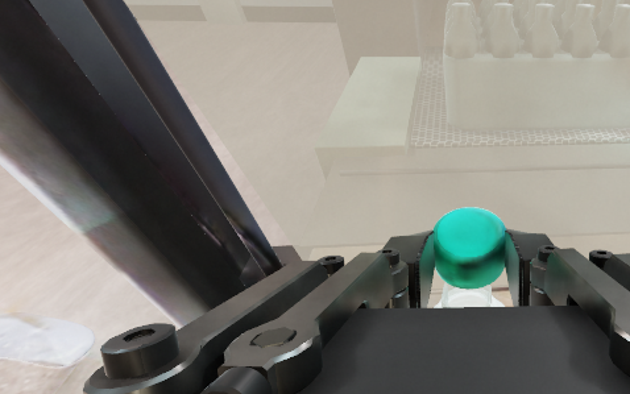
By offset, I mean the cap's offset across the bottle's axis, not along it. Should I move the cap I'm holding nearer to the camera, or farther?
I should move it farther.

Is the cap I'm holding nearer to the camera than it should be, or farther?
It's nearer than it should be.

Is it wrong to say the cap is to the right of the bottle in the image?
No

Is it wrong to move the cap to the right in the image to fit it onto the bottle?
Yes

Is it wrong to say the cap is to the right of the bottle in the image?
No
